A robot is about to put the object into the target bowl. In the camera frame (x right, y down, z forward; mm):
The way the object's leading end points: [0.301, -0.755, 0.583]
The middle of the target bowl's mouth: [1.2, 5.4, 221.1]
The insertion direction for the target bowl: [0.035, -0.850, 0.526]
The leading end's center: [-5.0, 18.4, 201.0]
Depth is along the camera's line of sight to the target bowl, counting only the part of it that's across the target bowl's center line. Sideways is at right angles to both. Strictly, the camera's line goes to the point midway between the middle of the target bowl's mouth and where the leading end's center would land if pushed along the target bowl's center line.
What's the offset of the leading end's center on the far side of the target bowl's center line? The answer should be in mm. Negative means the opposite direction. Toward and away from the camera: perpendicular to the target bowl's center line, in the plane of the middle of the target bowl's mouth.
-10
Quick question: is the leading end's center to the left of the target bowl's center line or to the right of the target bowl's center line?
Left
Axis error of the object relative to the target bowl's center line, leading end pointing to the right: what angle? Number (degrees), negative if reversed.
15.7
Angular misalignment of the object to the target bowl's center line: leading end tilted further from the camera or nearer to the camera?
Further
